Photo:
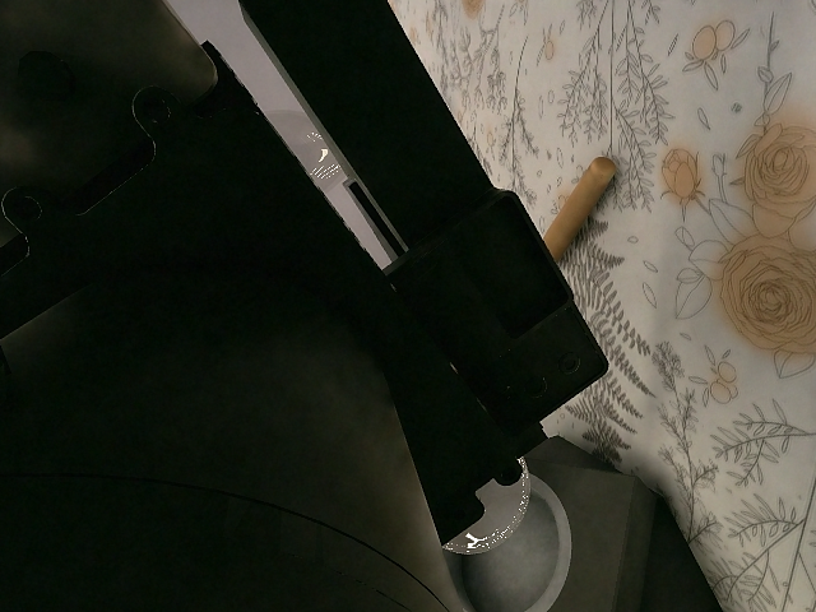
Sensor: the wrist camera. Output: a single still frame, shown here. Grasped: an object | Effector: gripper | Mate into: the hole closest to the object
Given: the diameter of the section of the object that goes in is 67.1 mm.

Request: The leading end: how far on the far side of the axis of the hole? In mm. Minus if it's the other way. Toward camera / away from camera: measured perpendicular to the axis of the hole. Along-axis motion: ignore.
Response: 20.1
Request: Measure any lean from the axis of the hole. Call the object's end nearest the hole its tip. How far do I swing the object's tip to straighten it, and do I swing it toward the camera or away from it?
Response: 17°, toward the camera
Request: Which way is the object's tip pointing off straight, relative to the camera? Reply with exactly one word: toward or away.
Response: away
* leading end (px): [468, 485]
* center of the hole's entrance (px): [496, 543]
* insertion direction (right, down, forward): [0.60, 0.61, 0.52]
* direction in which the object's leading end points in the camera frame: [0.43, 0.53, 0.73]
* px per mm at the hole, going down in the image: 2.0
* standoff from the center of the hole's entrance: 18.3 mm
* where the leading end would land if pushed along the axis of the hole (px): [485, 498]
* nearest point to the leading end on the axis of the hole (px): [477, 530]
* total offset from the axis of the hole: 25.4 mm
